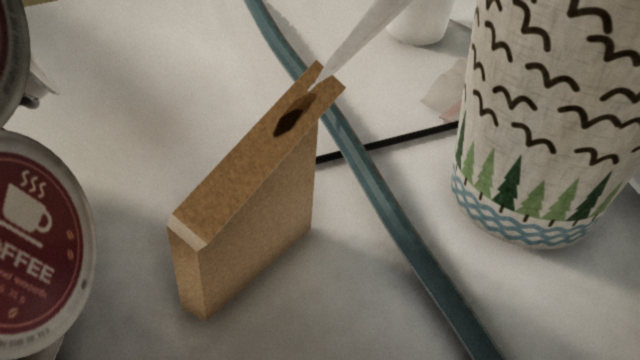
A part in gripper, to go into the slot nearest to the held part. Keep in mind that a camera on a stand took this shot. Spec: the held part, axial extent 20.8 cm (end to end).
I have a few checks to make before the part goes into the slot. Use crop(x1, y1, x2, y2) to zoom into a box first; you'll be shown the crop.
crop(220, 0, 410, 190)
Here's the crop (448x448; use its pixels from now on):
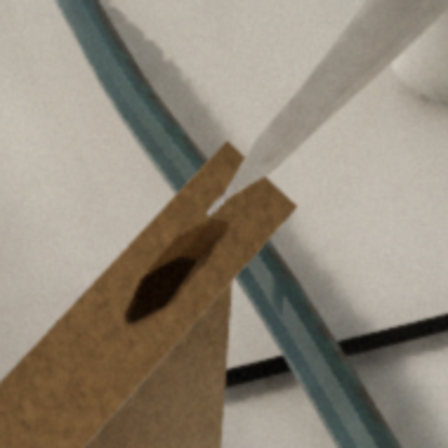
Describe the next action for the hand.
Tilt the part's tail end 3 degrees to the right and 5 degrees toward the top of the picture, pivoting on its leading end. Move the part 2 mm to the left and 3 mm toward the bottom of the picture. Then guide it straight in.
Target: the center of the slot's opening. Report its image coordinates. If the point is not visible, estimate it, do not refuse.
[175, 267]
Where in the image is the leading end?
[260, 158]
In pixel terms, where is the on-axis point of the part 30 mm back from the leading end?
[371, 37]
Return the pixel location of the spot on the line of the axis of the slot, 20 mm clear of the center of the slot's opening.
[229, 206]
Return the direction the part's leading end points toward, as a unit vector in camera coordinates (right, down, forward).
[-0.26, 0.10, 0.96]
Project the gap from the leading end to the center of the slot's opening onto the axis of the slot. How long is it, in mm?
25 mm
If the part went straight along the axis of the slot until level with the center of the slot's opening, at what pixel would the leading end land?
[189, 240]
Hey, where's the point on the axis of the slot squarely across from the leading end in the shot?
[244, 189]
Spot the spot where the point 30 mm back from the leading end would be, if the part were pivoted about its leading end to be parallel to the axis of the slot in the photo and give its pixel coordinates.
[391, 6]
